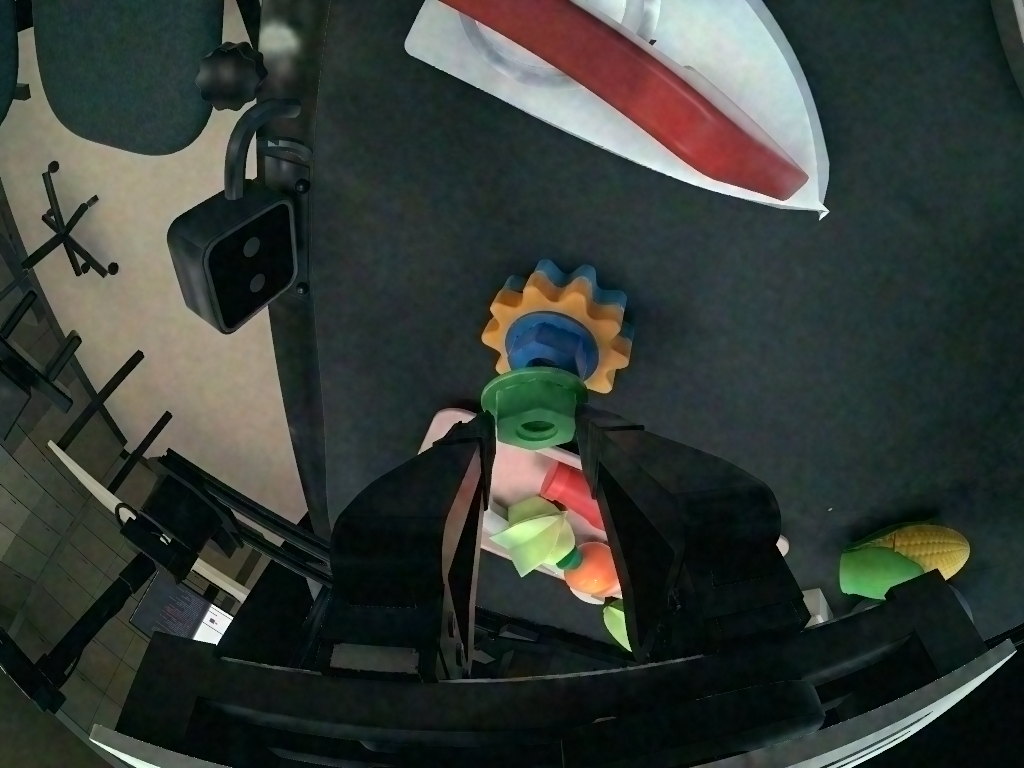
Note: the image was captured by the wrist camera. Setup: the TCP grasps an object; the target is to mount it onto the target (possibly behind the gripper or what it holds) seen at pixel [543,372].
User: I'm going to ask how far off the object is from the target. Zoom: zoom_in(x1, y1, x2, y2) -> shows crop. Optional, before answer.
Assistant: zoom_in(470, 310, 630, 470)
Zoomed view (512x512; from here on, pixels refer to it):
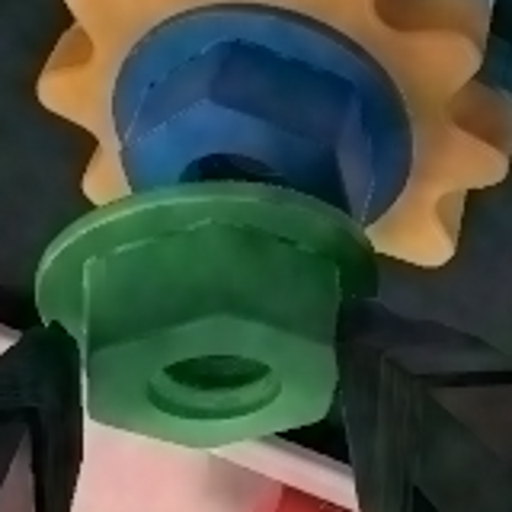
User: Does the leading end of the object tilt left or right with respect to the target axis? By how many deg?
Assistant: left, 20°
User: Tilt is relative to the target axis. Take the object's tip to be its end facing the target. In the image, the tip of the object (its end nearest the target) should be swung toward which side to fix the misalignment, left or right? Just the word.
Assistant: right
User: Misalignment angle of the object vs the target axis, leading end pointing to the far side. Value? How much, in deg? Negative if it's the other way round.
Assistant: -6
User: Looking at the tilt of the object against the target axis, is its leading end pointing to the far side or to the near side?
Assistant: near side
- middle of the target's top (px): (236, 201)
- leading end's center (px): (207, 279)
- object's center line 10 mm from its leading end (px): (212, 367)
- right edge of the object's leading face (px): (371, 290)
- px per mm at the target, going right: 9.5
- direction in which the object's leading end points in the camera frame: [-0.02, -0.82, 0.56]
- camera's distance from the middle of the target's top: 16.0 cm
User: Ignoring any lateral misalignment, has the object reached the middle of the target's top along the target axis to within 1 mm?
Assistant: no
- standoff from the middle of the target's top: 12.1 mm
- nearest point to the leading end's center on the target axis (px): (207, 282)
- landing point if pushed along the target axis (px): (237, 198)
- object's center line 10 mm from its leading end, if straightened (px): (180, 353)
